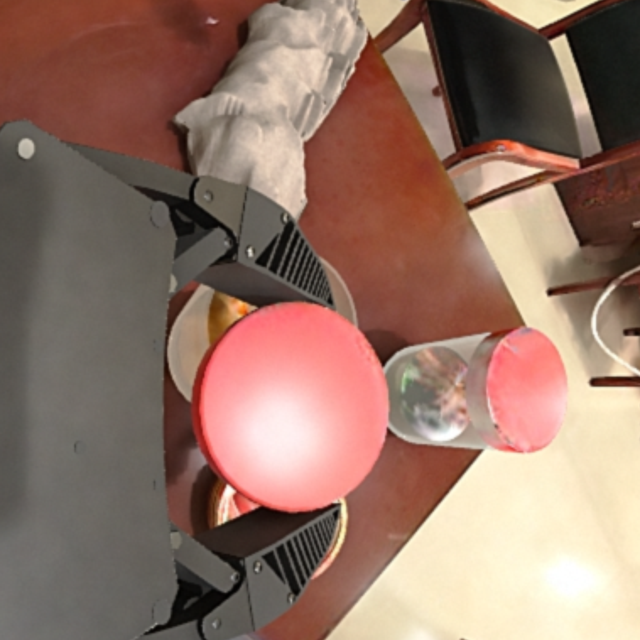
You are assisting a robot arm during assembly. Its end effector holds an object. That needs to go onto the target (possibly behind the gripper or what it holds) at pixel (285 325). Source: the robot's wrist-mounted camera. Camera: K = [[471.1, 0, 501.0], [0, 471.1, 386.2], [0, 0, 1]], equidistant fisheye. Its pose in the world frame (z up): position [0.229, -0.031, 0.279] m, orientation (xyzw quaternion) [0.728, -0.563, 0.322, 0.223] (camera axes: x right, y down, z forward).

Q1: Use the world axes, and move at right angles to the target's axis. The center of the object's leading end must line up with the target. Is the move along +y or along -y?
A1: +y
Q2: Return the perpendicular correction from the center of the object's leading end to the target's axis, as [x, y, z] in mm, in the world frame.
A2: [29.6, 7.1, 0.0]
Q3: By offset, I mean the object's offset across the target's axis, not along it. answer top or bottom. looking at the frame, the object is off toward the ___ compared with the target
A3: bottom
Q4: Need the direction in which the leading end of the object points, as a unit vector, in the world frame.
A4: [0.00, 0.00, -1.00]
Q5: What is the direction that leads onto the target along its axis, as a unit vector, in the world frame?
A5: [0.00, 0.00, -1.00]
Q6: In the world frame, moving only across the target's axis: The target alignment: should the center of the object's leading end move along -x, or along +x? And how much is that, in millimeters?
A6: +x, 29.6 mm
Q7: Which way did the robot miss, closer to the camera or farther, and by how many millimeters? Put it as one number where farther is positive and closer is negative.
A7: -7.9 mm
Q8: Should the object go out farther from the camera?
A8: Yes
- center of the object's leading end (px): [286, 406]
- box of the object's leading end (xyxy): [191, 308, 369, 504]
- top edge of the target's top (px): [271, 243]
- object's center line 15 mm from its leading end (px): [301, 406]
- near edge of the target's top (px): [204, 341]
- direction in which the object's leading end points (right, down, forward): [-0.72, 0.03, 0.69]
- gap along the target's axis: 4.6 mm
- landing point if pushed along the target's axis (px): [282, 406]
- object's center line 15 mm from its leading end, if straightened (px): [301, 406]
